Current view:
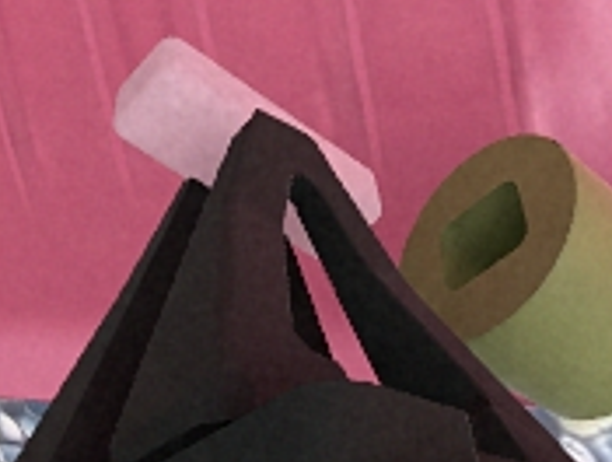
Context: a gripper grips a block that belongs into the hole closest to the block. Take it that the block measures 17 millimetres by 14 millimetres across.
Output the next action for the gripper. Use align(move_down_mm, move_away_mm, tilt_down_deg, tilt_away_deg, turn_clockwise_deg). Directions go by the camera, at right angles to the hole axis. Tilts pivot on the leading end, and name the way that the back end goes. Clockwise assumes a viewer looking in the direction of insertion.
align(-11.7, 0.1, -1, 1, 6)
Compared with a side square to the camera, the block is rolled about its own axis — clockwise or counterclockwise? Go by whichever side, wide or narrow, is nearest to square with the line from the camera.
clockwise
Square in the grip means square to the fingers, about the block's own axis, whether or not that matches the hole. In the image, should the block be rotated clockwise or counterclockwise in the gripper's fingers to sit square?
clockwise
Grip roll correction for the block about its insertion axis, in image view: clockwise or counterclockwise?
clockwise
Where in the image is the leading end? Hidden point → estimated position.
(353, 220)
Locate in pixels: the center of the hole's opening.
(481, 235)
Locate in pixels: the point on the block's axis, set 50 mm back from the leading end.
(137, 78)
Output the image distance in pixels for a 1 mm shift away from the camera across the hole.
2.9
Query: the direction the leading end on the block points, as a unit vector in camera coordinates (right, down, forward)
[0.73, 0.55, 0.41]
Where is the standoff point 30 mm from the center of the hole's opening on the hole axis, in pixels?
(376, 161)
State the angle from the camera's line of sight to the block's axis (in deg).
59 degrees
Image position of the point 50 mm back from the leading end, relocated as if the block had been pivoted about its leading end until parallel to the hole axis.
(138, 75)
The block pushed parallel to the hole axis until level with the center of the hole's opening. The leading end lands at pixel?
(449, 282)
